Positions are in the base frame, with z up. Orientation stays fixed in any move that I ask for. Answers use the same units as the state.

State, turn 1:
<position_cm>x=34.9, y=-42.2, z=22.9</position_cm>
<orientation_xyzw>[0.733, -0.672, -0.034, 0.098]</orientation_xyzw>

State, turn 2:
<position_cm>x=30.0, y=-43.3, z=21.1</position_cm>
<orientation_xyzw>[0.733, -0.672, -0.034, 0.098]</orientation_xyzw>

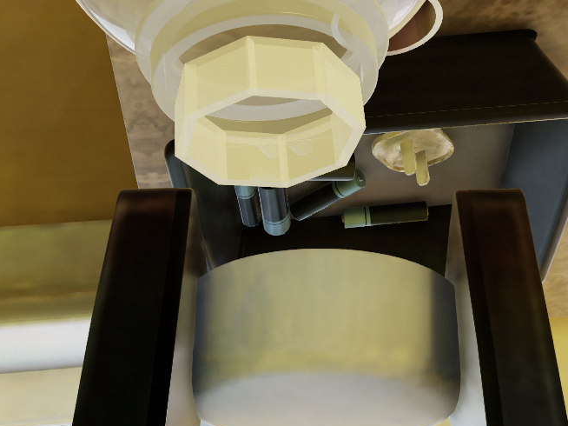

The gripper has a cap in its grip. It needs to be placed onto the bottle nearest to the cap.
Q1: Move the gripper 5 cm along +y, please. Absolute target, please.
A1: x=30.0, y=-38.3, z=21.1
